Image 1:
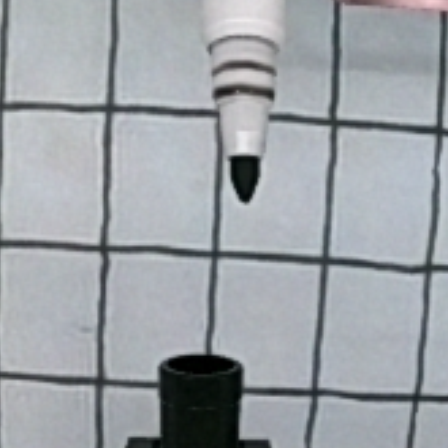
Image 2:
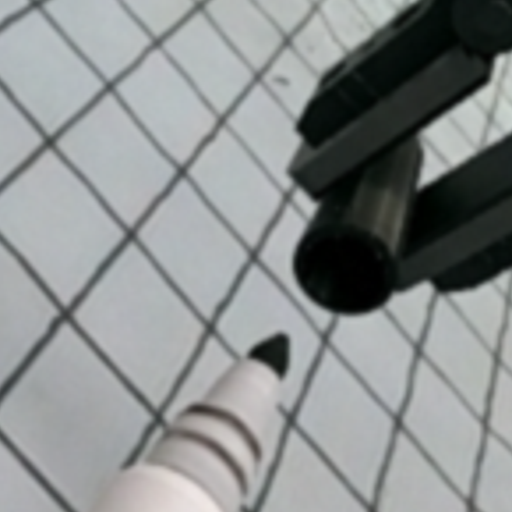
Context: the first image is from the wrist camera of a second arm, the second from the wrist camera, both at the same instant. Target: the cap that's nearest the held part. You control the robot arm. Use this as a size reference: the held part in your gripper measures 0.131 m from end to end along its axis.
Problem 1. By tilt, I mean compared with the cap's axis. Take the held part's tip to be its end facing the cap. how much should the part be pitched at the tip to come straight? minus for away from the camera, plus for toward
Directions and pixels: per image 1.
-16.4°
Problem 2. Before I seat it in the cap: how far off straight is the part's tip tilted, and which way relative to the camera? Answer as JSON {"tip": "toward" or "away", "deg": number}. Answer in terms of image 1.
{"tip": "toward", "deg": 16.4}
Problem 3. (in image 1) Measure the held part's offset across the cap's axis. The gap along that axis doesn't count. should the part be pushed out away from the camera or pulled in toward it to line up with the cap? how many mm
pushed out away from the camera, 3.4 mm
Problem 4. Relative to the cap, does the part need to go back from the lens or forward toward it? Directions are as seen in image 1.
Back from the lens, 3.4 mm.
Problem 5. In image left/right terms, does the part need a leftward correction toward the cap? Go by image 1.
Yes
